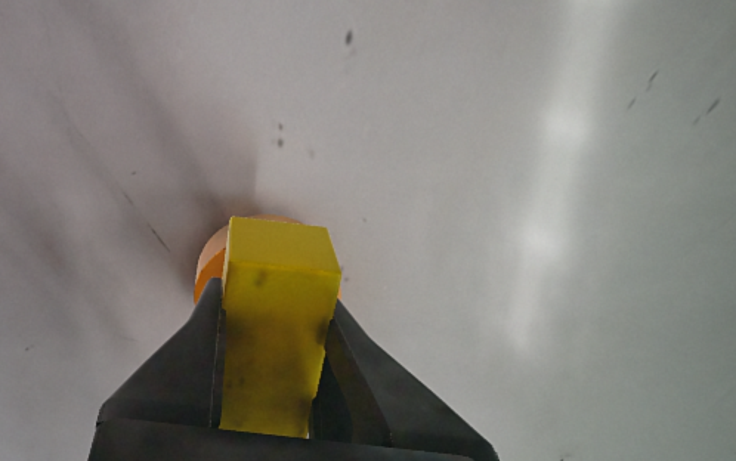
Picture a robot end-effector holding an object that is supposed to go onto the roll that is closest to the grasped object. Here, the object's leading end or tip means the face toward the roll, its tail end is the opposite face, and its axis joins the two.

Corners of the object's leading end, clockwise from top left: (230, 214), (328, 226), (297, 380), (210, 370)
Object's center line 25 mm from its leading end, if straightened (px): (268, 355)
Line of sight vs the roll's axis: 36°
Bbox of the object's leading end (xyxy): [210, 214, 328, 380]

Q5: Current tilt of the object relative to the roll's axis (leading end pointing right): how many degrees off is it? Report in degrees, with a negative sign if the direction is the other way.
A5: -1
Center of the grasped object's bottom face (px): (265, 302)
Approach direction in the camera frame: [0.04, -0.45, 0.89]
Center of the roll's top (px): (267, 300)
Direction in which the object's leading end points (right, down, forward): [0.03, -0.38, 0.92]
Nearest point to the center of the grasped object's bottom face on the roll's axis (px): (268, 326)

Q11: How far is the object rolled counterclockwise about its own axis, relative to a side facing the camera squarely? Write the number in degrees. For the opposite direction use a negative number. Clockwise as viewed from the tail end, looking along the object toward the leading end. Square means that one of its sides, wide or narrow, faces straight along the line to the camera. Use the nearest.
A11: -12

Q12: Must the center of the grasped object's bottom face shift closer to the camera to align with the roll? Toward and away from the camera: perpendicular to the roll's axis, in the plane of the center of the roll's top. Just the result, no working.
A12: No

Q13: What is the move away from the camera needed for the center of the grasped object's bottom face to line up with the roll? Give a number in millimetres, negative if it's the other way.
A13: 9.8

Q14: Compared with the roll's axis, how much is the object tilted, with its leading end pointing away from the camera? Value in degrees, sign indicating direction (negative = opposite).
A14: 5

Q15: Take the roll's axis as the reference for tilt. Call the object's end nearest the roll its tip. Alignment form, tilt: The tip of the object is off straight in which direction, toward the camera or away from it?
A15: The tip is off straight by 5° away from the camera.

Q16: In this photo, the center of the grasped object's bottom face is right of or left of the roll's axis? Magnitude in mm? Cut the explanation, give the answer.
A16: Left, 0.4 mm

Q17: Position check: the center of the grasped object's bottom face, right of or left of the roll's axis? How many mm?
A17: Left, 0.4 mm
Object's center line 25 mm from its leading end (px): (269, 349)
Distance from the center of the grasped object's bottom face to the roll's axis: 9.8 mm
